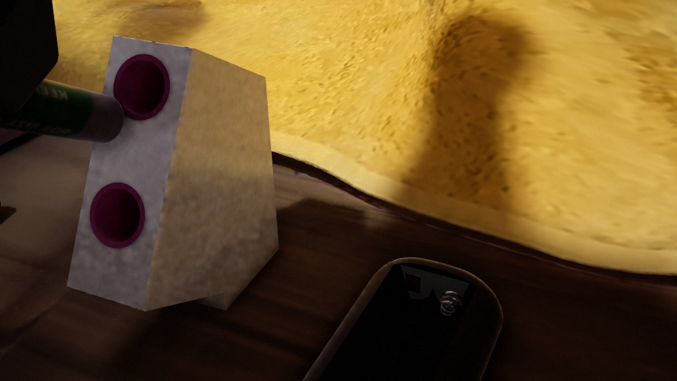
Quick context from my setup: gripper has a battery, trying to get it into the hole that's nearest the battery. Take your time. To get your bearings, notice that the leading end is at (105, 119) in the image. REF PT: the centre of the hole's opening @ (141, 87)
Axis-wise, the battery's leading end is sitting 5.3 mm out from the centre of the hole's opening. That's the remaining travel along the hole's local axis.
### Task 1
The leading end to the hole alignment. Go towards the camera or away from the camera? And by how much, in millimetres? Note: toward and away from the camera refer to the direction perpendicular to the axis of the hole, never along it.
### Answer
towards, 3.2 mm
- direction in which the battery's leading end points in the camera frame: [0.33, 0.04, 0.94]
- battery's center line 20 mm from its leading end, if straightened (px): (35, 107)
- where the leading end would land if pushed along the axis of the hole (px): (121, 122)
